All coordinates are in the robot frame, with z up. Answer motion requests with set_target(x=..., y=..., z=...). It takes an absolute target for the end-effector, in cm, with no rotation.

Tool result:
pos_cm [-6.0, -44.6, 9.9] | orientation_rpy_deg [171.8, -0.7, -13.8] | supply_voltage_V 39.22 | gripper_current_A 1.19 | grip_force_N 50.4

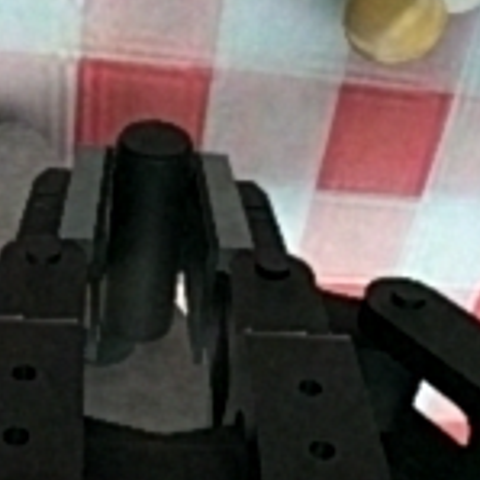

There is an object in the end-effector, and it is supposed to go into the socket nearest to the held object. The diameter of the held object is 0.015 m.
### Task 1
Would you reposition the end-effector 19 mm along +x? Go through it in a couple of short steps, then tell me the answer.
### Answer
Now at [-6.0, -44.6, 9.9]
Move by [1.9, 0.0, 0.0]
x: -6.0 + 1.9 = -4.1
y: -44.6 + 0.0 = -44.6
z: 9.9 + 0.0 = 9.9
=> set_target(x=-4.1, y=-44.6, z=9.9)
